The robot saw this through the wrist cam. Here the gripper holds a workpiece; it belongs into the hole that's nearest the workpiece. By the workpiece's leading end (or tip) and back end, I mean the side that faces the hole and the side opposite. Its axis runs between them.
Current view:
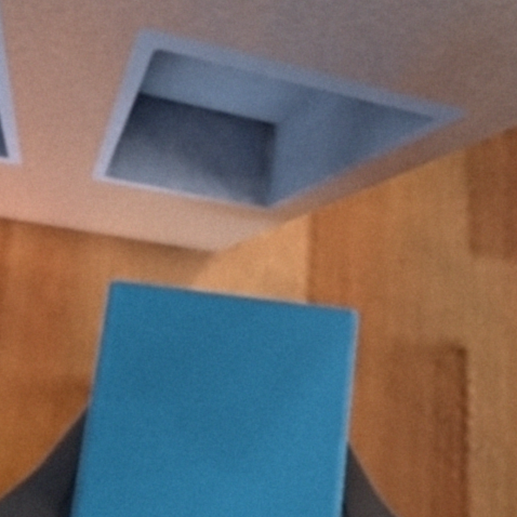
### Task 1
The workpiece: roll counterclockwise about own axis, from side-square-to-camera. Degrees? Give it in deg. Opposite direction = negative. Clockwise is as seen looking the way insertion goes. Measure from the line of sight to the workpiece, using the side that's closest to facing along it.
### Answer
-1
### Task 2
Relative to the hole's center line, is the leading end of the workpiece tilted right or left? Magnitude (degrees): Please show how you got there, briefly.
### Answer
Leading end at (228, 305)
30 mm back along its center line: (204, 499)
If it were straight, that would be at (204, 500)
The difference has a component of 0.1 px right
At about 6.48 px/mm, that's 0.1 / 6.48 = 0.0 mm
Its back end leans asin(0.0 / 30) = 0° that way
=> 0 deg
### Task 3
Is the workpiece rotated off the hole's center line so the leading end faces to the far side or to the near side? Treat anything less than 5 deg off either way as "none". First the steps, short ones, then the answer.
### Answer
Leading end at (228, 305)
30 mm back along its center line: (204, 499)
If it were straight, that would be at (204, 500)
The difference has a component of 0.6 px to the far side
At about 1.52 px/mm, that's 0.6 / 1.52 = 0.4 mm
Its back end leans asin(0.4 / 30) = 1° that way, so its leading end points to the near side
=> none
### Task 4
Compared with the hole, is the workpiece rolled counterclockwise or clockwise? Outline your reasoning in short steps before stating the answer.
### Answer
Across its leading end, its midline runs from (136, 294) to (320, 317)
Matched to the hole, that would run from (136, 293) to (314, 317)
So it's rolled about 14° counterclockwise
=> Counterclockwise
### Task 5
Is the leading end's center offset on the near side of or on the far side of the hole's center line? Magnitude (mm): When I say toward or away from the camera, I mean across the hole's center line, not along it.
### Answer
10.3 mm to the far side
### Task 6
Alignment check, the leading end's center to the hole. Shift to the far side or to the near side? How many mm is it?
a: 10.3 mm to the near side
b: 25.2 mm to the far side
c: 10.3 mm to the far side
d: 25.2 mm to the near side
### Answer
a
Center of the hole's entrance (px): (230, 154)
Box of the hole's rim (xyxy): [103, 47, 437, 207]
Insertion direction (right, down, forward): [0.12, -0.97, 0.19]
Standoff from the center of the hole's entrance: 22.4 mm
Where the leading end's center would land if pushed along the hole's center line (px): (245, 174)
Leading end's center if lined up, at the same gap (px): (210, 299)
